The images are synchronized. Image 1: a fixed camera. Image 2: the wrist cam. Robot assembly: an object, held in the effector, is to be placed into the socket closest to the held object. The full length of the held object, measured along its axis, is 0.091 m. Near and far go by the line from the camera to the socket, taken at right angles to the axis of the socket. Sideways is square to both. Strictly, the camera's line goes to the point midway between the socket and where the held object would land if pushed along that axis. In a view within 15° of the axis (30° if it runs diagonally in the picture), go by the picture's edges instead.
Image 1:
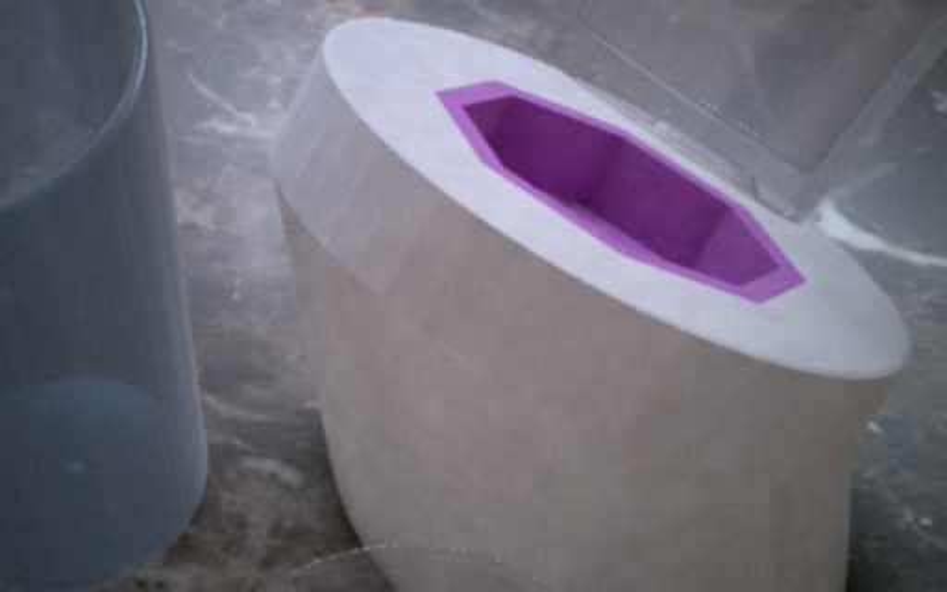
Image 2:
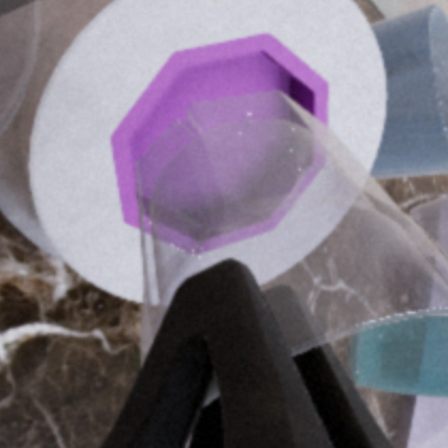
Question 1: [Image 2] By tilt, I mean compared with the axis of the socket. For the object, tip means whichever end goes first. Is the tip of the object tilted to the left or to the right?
The tip is tilted to the right.

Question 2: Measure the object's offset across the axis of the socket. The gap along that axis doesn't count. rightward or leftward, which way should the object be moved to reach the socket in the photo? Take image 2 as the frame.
rightward

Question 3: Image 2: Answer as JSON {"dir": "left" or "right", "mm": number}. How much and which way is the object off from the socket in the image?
{"dir": "left", "mm": 3.8}

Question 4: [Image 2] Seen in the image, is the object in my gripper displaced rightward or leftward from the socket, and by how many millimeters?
Leftward, 3.8 mm
